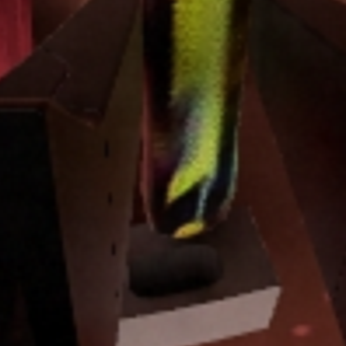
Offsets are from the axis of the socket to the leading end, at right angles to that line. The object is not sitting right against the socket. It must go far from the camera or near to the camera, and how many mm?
Near to the camera, by 11.3 mm.
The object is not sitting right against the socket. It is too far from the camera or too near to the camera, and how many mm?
Too far from the camera, by 11.3 mm.
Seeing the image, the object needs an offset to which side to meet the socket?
The left
